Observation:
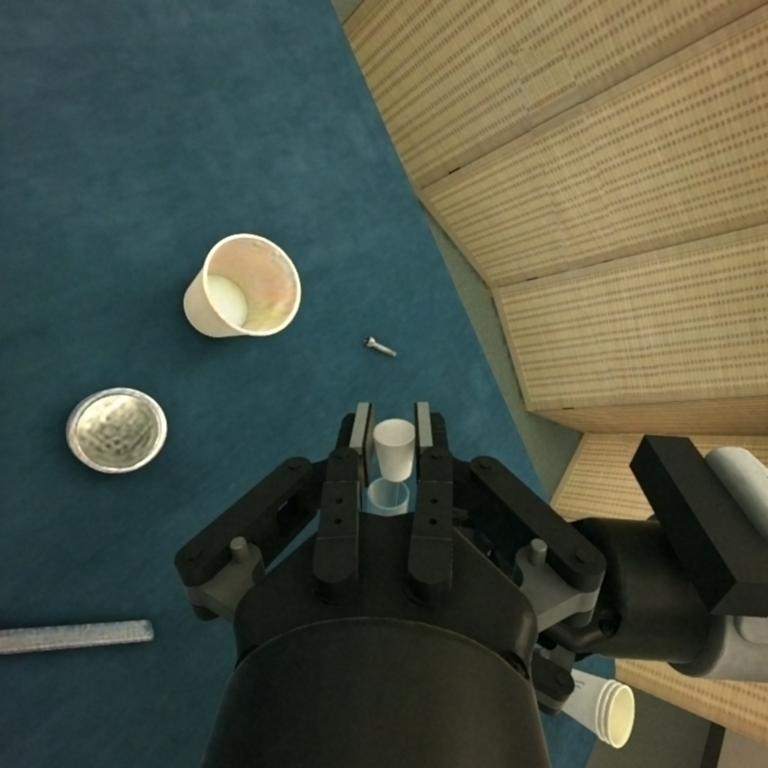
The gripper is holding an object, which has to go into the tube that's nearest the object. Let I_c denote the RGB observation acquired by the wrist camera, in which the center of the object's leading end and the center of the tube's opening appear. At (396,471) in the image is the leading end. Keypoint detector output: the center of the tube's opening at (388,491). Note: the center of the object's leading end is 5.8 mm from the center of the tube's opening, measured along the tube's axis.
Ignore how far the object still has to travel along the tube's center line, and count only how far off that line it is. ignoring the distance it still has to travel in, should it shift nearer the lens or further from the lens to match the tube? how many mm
nearer the lens, 8.6 mm
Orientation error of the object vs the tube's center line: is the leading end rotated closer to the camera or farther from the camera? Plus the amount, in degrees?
closer, 2°
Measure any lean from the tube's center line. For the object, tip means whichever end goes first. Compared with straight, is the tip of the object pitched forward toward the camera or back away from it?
The tip is pitched forward toward the camera.
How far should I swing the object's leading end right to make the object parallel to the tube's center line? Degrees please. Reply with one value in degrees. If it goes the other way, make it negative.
-5
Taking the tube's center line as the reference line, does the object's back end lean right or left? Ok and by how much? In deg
left, 5°
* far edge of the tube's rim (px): (389,478)
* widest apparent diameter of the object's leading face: 30 px
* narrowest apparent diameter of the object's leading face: 21 px
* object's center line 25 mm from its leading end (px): (394,433)
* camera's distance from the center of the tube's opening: 23.6 cm
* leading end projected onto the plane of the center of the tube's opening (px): (395,479)
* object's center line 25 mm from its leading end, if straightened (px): (399,435)
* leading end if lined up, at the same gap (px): (389,484)
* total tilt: 6°
